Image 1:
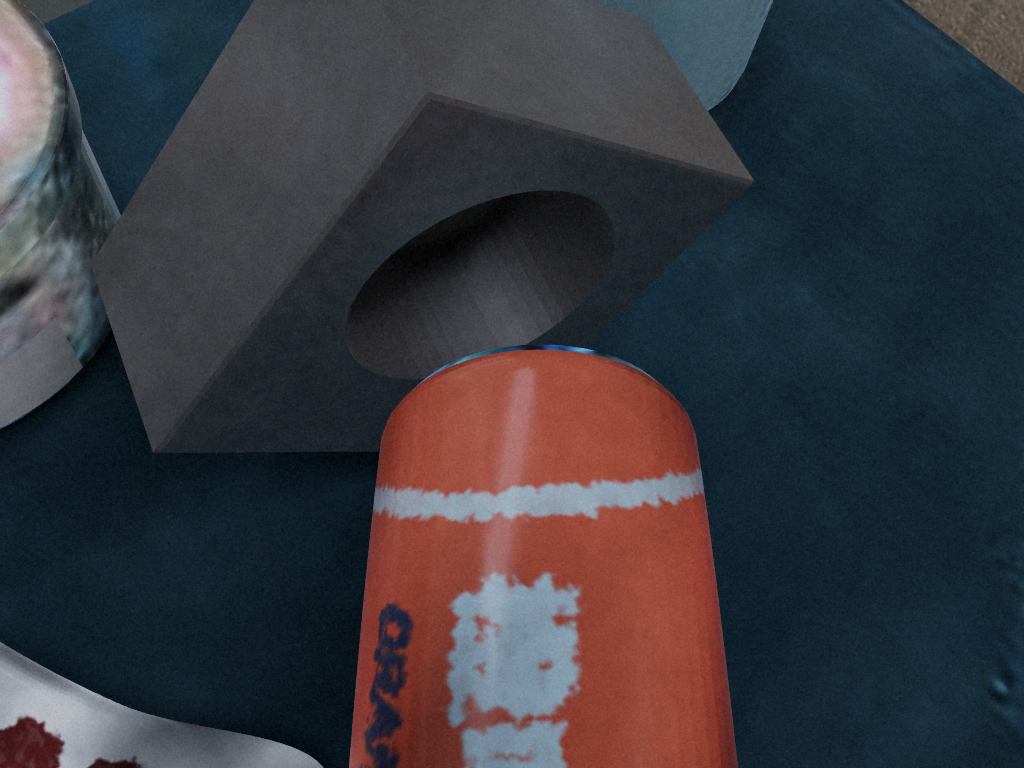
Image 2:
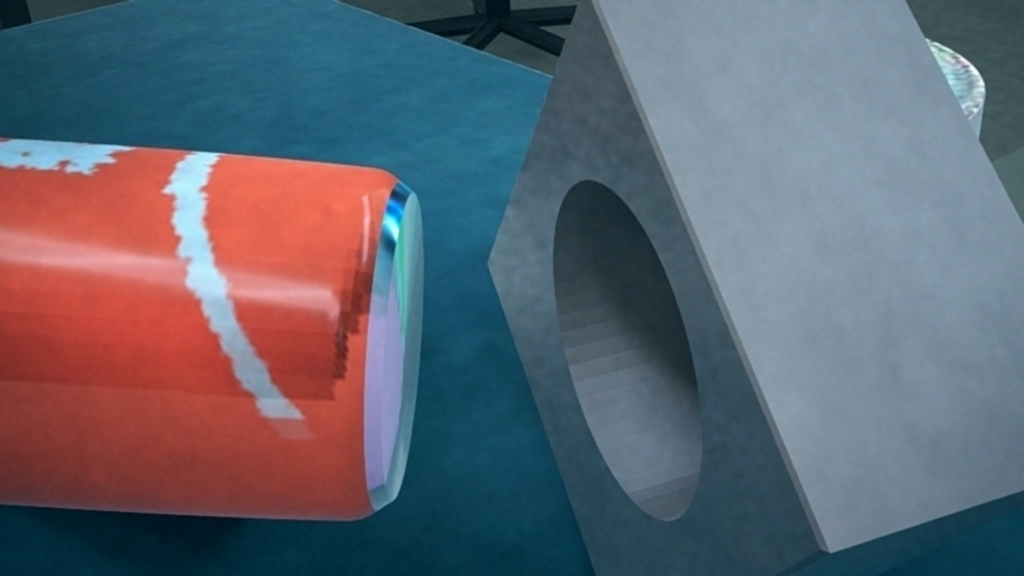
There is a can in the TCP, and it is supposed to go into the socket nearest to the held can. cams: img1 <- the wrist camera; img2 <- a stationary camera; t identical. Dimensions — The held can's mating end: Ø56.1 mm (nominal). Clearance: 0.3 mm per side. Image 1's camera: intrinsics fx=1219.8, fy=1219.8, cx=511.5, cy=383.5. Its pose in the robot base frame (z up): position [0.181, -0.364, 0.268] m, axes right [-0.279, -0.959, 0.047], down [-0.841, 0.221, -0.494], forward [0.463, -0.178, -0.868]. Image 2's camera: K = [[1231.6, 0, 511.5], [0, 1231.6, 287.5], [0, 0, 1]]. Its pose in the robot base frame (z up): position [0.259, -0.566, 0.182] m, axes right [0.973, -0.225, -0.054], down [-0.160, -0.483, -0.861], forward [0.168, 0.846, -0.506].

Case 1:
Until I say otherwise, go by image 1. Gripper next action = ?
Tilt the can's tail end 21 deg to the right and 12 deg further from the camera, pivoting on its leading end. Shift the can 2.2 mm to the right and 8.9 mm further from the camera. Then slide it straight in.
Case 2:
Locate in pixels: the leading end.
(538, 425)
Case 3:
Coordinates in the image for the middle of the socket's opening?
(483, 291)
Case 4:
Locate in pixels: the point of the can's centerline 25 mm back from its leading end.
(539, 553)
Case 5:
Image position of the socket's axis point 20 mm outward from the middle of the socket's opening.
(525, 374)
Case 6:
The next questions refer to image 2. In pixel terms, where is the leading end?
(404, 345)
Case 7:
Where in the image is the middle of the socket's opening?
(619, 350)
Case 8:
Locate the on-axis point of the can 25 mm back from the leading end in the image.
(245, 335)
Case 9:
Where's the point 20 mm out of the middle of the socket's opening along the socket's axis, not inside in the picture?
(504, 380)
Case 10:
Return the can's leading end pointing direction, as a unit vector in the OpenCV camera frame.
[1.00, 0.06, -0.03]
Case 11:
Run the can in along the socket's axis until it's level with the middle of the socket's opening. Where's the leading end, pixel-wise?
(606, 296)
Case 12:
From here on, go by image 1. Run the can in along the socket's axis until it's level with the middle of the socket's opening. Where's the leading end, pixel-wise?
(462, 275)
